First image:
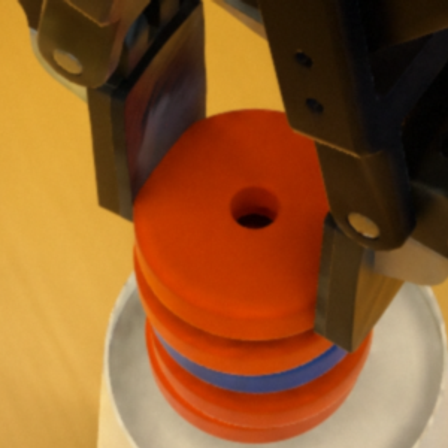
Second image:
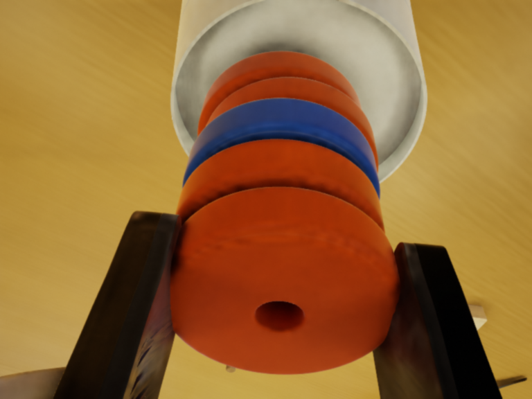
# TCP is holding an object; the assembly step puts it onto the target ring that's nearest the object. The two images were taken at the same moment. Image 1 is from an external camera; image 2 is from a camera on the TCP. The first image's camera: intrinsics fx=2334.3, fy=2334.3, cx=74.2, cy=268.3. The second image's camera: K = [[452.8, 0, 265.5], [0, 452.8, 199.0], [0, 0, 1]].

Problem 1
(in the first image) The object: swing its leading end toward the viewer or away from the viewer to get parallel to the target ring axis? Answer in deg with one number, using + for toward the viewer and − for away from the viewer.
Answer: -3.9
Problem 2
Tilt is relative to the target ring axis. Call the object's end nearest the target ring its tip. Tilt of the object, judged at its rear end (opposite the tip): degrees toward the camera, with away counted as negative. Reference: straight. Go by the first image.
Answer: -3.9°
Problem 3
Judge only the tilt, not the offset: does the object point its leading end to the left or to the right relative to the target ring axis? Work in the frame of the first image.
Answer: left
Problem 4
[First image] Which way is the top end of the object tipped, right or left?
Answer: It's tipped right.
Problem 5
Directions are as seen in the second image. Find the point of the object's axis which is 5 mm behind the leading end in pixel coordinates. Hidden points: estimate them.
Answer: (280, 291)
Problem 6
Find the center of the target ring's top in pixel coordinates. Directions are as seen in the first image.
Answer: (250, 246)
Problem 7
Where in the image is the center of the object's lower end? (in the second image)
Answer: (280, 268)
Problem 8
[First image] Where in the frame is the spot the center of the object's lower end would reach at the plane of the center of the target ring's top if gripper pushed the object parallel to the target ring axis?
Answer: (254, 246)
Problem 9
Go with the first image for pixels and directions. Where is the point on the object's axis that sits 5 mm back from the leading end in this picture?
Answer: (254, 222)
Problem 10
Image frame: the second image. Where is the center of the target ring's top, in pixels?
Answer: (277, 255)
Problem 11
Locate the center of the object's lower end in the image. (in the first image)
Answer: (254, 238)
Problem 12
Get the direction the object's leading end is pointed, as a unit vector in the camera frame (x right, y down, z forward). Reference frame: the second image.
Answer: [0.05, -0.65, 0.76]
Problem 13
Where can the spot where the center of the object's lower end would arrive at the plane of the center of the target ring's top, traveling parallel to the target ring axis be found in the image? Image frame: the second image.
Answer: (281, 254)
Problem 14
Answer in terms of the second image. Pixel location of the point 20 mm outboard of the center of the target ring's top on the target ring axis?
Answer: (274, 365)
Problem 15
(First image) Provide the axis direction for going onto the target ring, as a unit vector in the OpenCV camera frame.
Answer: [0.10, 0.42, 0.90]
